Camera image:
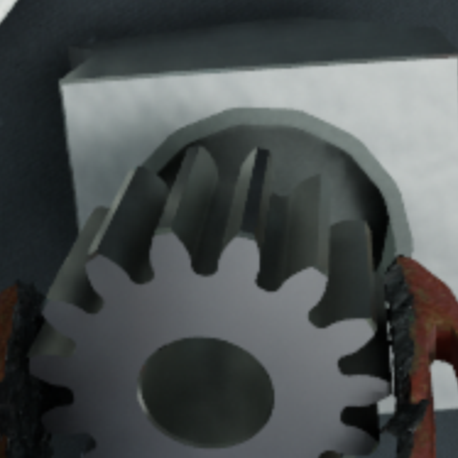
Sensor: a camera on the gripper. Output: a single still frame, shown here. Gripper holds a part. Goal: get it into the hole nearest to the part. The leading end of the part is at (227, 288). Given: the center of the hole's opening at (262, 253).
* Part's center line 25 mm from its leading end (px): (205, 393)
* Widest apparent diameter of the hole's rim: 264 px
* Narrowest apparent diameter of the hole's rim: 245 px
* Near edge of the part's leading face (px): (251, 145)
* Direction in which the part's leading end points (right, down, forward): [0.10, -0.36, 0.93]
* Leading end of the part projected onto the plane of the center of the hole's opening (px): (241, 223)
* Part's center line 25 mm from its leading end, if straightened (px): (209, 373)

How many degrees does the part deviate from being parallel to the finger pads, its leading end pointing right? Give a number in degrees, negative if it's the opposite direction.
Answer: 0

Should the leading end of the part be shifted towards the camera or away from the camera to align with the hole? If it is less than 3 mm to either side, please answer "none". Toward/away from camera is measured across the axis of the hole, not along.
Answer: Away

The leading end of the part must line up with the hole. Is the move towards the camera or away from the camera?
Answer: Away

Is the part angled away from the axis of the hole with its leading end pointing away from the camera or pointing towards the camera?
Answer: Towards

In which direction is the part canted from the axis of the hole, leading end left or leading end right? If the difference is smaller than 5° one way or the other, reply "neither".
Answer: neither
